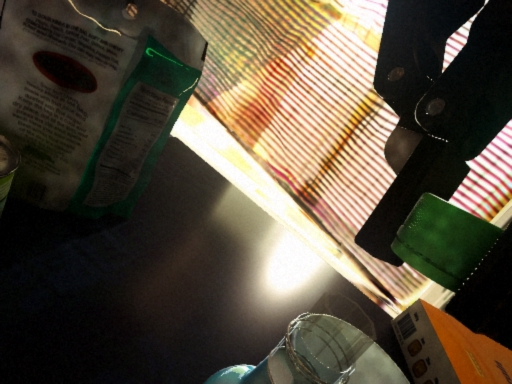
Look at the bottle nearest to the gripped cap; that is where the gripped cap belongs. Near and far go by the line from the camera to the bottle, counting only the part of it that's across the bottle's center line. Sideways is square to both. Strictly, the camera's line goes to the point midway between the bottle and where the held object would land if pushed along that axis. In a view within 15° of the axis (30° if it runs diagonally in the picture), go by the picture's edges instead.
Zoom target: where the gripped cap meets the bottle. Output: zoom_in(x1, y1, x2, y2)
zoom_in(252, 124, 512, 384)
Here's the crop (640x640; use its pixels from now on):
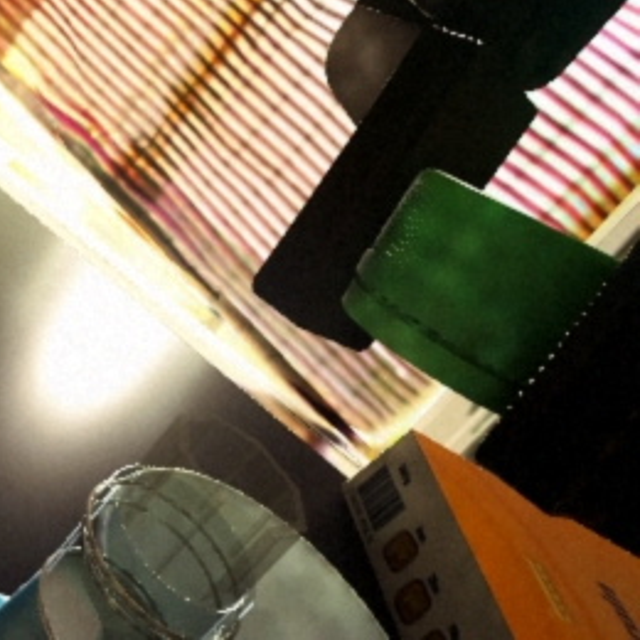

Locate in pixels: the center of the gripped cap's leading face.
[443, 361]

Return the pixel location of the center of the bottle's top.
[241, 469]

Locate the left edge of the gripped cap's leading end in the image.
[341, 299]

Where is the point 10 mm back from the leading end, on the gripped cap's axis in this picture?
[493, 287]

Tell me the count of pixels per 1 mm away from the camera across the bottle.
3.4

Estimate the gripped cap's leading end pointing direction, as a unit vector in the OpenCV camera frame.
[-0.43, 0.87, 0.22]

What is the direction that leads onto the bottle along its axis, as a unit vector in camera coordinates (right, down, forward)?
[-0.50, 0.79, 0.35]

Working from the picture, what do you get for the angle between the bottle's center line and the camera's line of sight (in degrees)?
63

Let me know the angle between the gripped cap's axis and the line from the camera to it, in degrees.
80

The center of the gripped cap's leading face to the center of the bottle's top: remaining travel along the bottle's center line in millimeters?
29.0 mm

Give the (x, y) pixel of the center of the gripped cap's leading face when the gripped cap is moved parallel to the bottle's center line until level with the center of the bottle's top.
[286, 525]

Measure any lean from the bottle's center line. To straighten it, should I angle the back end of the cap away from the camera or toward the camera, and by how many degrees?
Toward the camera, 4 degrees

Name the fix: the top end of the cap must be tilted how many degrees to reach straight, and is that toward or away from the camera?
4 degrees toward the camera

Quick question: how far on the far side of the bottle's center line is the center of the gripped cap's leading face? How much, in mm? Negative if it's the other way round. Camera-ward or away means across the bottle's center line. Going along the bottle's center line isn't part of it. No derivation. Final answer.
-2.3

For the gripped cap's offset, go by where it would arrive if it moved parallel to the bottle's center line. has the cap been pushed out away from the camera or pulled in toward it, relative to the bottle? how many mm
pulled in toward the camera, 2.3 mm

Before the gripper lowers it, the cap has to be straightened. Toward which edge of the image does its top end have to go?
Right
